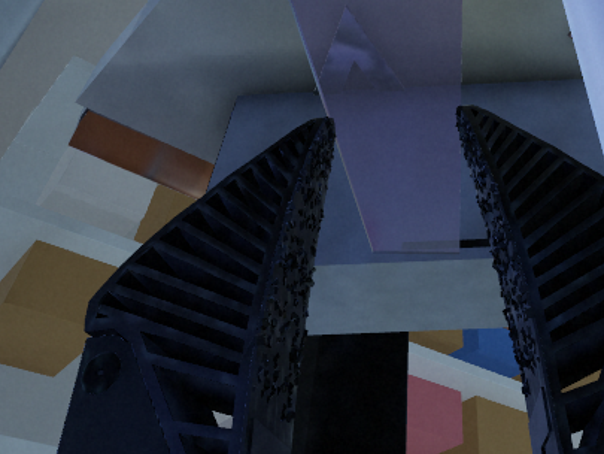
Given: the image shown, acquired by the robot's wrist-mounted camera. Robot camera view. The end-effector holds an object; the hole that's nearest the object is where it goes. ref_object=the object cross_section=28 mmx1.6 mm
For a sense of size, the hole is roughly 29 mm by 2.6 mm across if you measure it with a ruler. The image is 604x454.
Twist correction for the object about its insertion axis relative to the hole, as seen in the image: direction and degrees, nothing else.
counterclockwise 2°

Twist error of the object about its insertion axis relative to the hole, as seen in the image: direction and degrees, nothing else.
clockwise 2°

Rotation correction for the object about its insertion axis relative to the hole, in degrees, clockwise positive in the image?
-2

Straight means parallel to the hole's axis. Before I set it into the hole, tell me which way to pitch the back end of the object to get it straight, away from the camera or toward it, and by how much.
Away from the camera by 13°

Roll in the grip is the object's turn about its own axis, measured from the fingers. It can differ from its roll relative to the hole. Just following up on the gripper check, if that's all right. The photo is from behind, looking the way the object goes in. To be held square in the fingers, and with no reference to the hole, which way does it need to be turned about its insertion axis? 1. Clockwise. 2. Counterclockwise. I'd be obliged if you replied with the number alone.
2

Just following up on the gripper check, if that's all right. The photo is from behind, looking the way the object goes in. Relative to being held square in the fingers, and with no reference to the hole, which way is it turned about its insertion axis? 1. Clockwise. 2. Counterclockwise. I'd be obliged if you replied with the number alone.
1

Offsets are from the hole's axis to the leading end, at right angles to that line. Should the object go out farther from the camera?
Yes

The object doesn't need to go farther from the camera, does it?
Yes, it does.

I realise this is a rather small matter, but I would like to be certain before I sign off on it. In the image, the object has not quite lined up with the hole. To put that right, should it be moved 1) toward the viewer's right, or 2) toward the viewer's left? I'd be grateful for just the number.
1

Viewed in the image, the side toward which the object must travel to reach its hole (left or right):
Right
